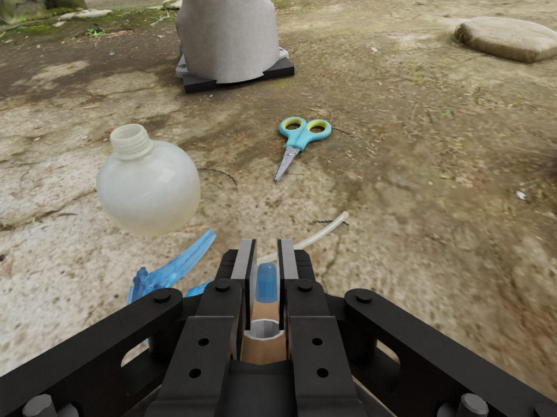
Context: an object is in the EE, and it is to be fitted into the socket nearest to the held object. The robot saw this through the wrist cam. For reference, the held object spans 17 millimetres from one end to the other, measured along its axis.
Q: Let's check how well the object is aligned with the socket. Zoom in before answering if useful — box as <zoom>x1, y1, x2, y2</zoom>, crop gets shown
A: <zoom>200, 250, 340, 390</zoom>
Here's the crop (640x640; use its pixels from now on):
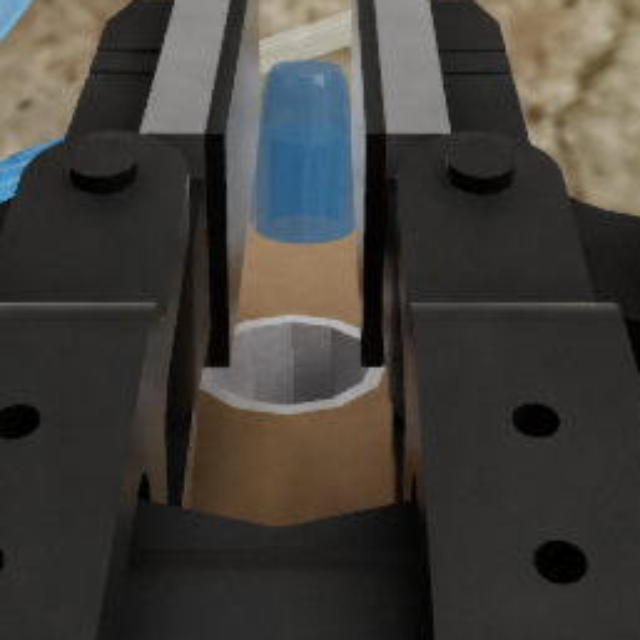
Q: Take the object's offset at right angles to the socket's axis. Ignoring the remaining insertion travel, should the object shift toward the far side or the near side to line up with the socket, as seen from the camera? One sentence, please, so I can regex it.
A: It should shift toward the near side.
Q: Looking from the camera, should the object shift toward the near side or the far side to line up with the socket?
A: Near side
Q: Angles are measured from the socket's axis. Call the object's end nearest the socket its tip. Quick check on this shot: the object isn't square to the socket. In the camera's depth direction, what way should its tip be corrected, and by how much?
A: Away from the camera, 4°
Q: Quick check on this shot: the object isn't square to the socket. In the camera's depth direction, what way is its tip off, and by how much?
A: Toward the camera, 4°
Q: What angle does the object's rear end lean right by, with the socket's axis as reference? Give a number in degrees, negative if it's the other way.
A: +1
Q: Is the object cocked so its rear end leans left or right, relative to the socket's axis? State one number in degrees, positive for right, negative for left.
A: +1
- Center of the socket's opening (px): x=289, y=361
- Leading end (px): x=304, y=227
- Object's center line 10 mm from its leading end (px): x=305, y=133
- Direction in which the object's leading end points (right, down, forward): [-0.01, 1.00, 0.05]
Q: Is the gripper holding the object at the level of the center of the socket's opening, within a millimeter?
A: No
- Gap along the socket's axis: 13.9 mm
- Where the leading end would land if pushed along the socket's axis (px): x=305, y=351
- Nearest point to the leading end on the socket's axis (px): x=288, y=235
